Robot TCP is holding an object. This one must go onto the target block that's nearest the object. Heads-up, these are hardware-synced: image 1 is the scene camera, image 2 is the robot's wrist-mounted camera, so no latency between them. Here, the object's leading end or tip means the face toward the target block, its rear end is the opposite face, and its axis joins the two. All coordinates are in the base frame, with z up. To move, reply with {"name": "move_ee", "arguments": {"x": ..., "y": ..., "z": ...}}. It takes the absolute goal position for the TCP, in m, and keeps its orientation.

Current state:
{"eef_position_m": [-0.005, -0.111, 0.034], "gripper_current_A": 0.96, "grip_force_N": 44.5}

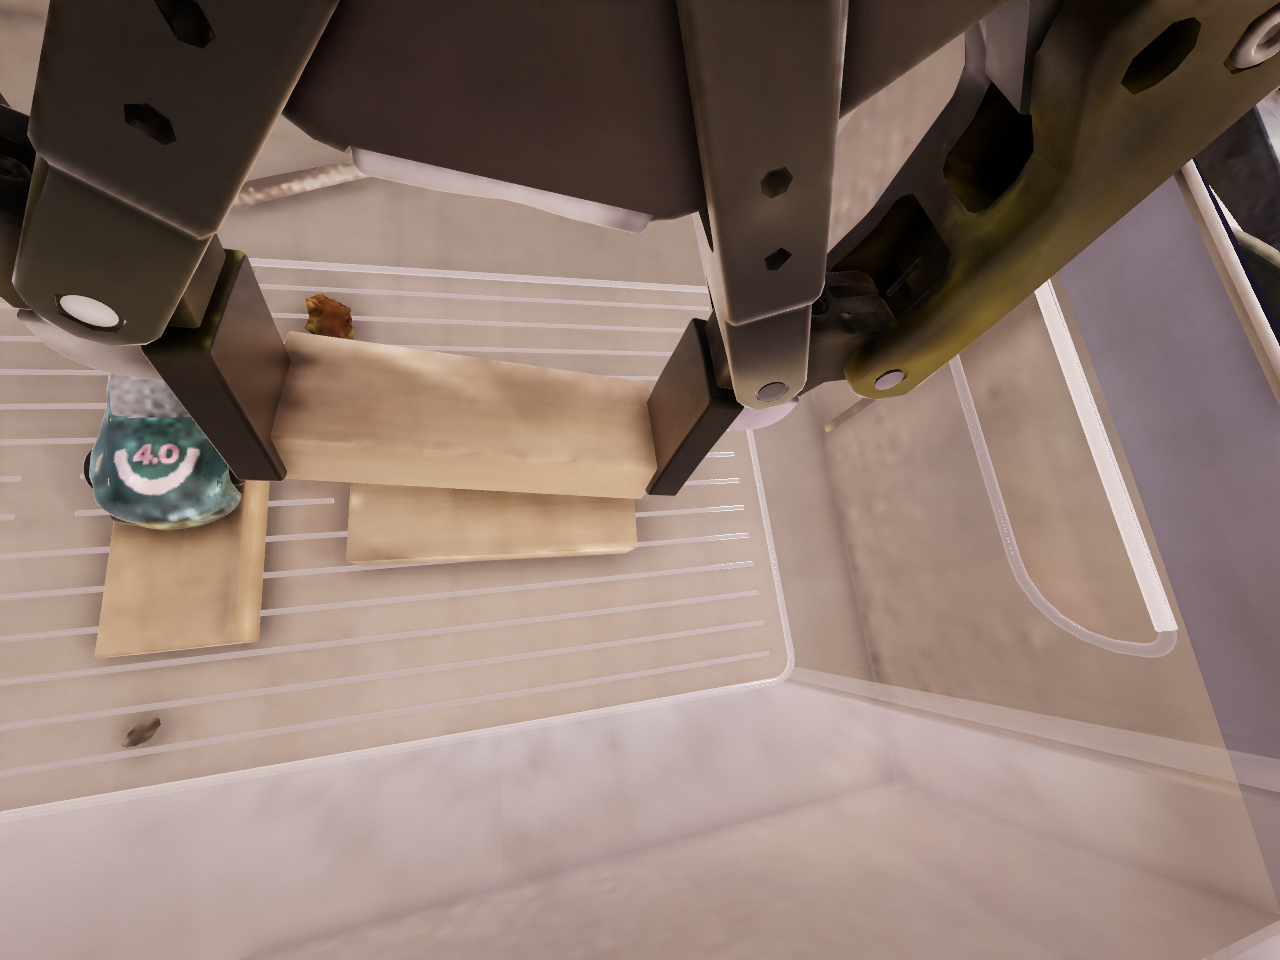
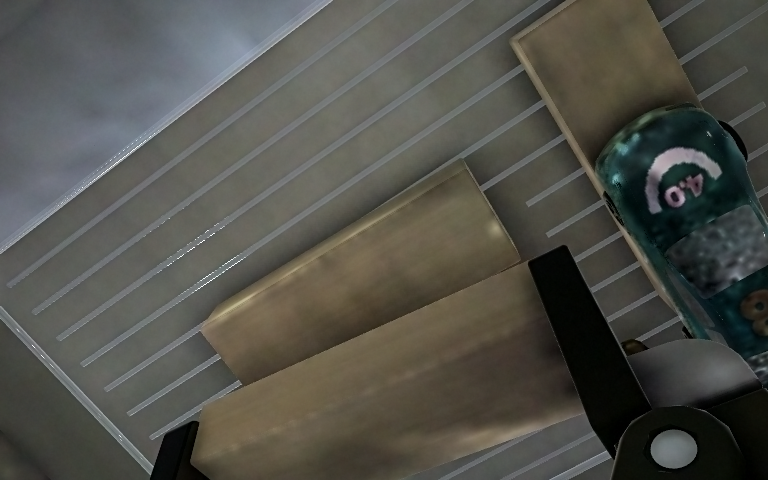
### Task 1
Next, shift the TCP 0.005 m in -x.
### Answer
{"name": "move_ee", "arguments": {"x": -0.010, "y": -0.111, "z": 0.034}}
